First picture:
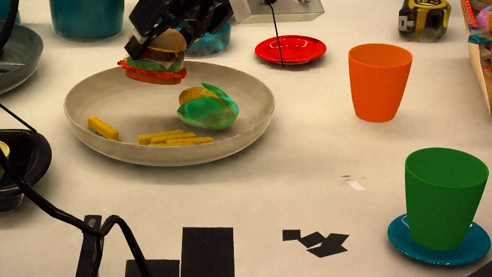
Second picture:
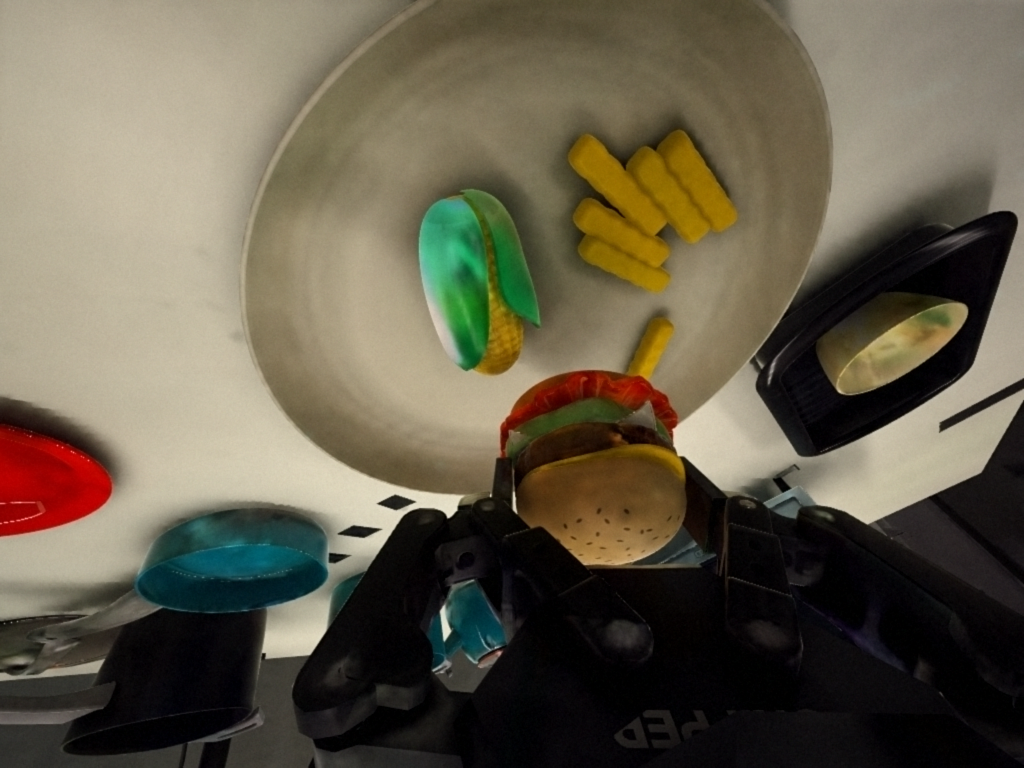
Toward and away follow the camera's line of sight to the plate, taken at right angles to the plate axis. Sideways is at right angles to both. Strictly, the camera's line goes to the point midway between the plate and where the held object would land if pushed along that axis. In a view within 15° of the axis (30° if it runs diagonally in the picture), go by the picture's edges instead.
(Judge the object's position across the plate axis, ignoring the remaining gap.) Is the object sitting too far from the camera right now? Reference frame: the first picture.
Yes
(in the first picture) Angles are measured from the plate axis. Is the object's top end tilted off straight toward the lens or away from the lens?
Away from the lens, 12 degrees.
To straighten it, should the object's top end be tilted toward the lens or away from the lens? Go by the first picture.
Toward the lens, 12 degrees.
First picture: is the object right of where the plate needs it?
no
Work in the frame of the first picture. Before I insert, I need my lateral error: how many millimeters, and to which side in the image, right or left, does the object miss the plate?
19.9 mm, left
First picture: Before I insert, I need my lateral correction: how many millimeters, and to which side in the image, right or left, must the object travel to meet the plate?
19.9 mm, right
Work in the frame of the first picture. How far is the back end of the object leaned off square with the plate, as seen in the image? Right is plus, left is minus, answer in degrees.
8°
